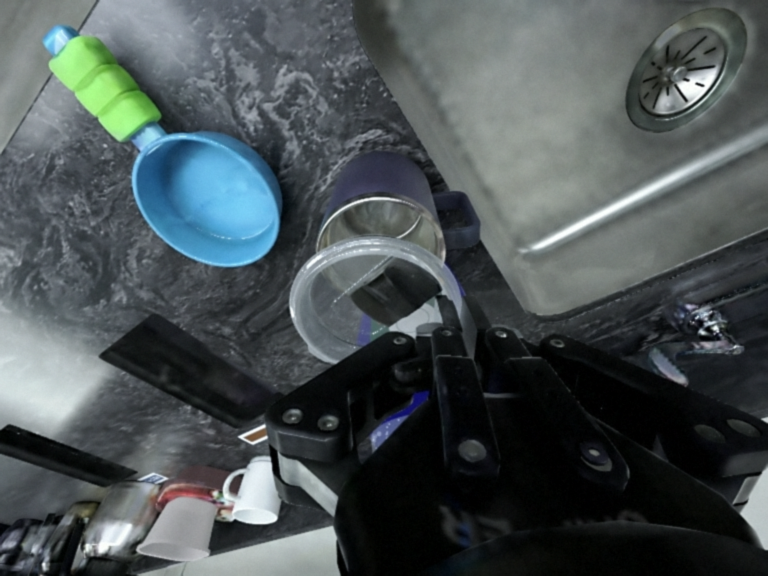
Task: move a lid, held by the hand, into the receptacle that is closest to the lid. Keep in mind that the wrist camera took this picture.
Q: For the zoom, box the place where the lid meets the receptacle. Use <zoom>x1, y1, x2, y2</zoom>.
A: <zoom>260, 130, 540, 410</zoom>
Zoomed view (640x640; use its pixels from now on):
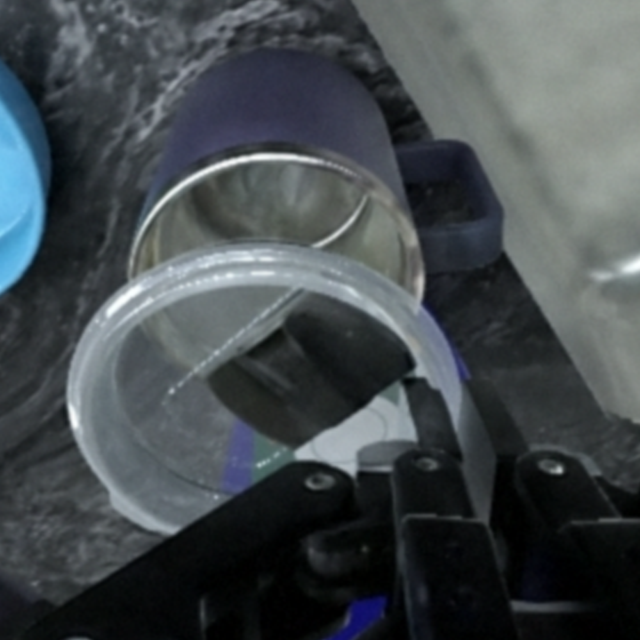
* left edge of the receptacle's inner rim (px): (137, 288)
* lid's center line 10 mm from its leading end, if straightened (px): (265, 408)
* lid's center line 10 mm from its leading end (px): (265, 407)
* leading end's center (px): (266, 380)
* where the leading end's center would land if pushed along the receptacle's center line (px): (270, 268)
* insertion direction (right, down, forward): [0.01, -0.62, 0.78]
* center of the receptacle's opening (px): (275, 293)
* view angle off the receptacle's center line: 34°
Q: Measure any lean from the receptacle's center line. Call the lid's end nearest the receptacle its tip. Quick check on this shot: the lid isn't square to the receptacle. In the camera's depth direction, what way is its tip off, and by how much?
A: Away from the camera, 2°
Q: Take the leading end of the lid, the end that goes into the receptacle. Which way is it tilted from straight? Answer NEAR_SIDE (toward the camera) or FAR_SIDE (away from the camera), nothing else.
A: FAR_SIDE
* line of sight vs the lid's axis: 38°
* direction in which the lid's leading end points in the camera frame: [0.01, -0.60, 0.80]
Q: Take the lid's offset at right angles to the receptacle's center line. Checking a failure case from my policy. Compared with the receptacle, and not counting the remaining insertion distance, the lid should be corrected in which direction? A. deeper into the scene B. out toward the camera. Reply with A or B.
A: A
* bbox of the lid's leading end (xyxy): [105, 236, 427, 492]
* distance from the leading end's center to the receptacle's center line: 9.0 mm
